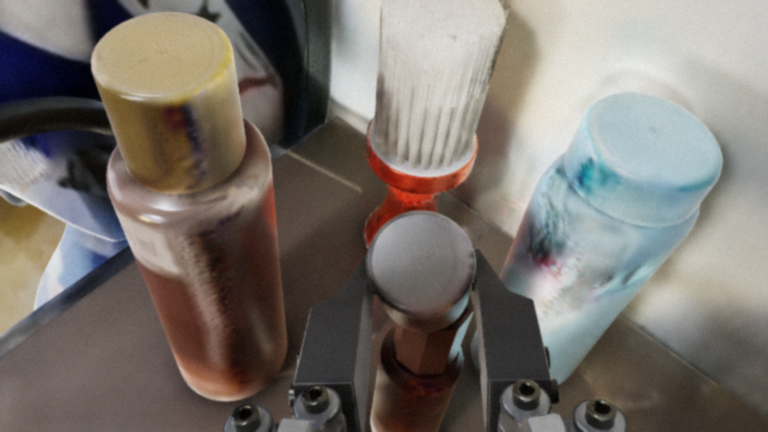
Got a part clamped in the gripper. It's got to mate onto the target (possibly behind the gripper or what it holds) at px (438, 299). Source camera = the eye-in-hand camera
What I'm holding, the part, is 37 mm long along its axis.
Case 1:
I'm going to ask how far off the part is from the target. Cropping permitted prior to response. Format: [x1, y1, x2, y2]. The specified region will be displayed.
[330, 150, 540, 360]
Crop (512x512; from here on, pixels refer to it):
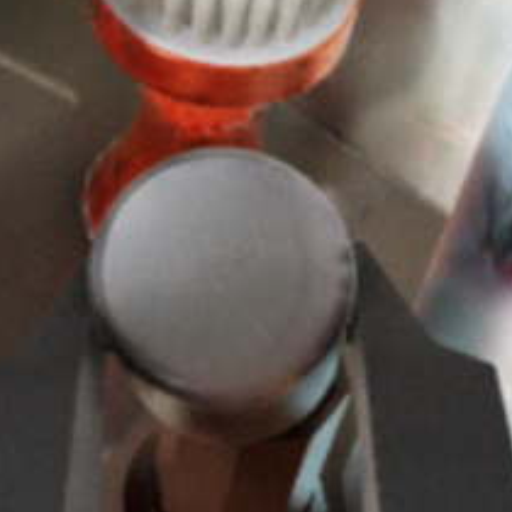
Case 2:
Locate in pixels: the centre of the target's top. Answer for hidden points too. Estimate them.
(263, 365)
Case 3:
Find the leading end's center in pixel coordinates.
(229, 334)
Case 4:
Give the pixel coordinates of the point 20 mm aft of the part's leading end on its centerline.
(222, 301)
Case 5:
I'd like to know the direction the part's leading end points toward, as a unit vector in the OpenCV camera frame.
[0.10, 0.31, 0.95]
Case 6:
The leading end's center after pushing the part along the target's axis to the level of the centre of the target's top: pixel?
(224, 357)
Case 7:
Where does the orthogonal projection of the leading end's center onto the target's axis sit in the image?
(270, 343)
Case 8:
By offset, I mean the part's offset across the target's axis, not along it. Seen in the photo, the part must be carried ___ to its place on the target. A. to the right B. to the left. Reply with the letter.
A
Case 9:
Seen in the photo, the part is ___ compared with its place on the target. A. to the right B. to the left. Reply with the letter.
B
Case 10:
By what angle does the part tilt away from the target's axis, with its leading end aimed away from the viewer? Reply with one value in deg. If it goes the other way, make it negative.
22
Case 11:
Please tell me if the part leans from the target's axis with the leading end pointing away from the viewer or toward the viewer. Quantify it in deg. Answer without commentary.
Away, 22 degrees
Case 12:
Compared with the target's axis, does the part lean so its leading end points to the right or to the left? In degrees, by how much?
Right, 4 degrees
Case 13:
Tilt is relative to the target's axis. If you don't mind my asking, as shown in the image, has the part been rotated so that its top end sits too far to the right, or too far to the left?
Its top end sits 4° too far to the left.
